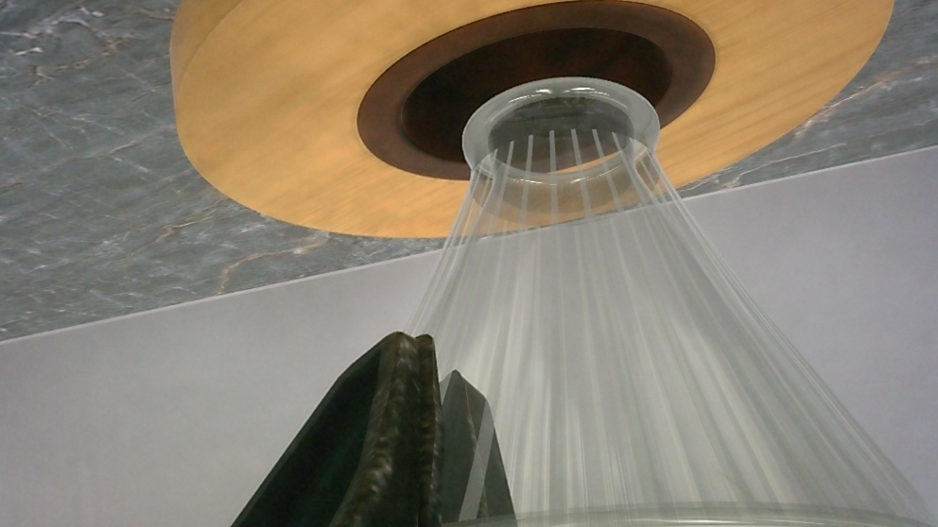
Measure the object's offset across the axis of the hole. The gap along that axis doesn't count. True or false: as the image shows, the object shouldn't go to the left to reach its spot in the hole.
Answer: False
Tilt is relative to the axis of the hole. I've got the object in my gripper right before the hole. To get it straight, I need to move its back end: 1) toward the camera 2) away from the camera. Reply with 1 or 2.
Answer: 2
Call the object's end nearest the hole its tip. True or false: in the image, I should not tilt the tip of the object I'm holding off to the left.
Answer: False
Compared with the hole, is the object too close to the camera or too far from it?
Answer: Too far
